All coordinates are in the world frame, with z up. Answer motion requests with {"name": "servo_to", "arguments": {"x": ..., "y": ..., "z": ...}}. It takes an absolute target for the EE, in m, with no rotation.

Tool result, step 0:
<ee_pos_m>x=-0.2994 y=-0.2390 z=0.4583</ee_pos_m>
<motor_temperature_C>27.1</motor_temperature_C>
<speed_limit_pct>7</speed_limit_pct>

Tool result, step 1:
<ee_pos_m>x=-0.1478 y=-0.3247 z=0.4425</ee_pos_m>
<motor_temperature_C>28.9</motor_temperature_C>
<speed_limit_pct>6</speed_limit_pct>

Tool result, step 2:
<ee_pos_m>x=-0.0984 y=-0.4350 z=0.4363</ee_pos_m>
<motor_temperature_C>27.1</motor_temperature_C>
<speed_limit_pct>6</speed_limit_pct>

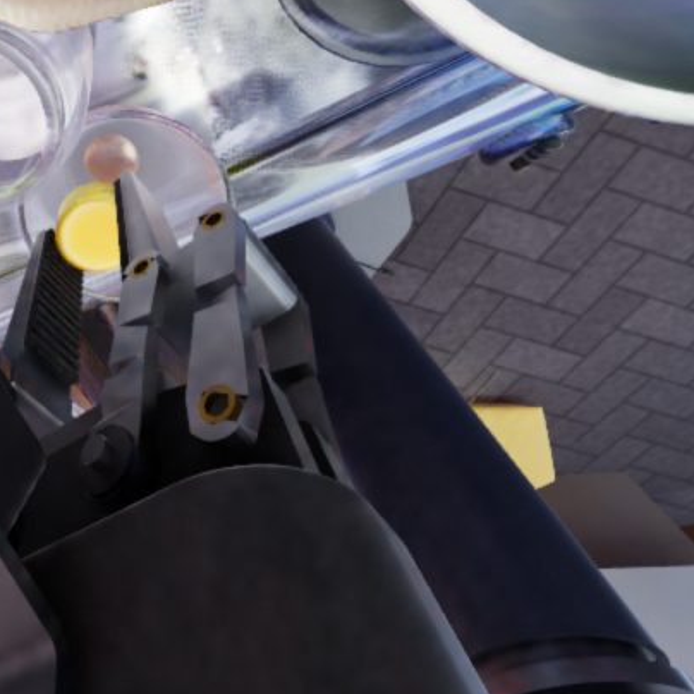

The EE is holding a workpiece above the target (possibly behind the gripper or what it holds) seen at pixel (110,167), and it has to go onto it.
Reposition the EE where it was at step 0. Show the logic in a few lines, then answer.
Now at x=-0.0984 y=-0.4350 z=0.4363
Move by x=-0.2010 y=0.1960 z=0.0220
x: -0.0984 - 0.2010 = -0.2994
y: -0.4350 + 0.1960 = -0.2390
z: 0.4363 + 0.0220 = 0.4583
Answer: {"name": "servo_to", "arguments": {"x": -0.2994, "y": -0.2390, "z": 0.4583}}
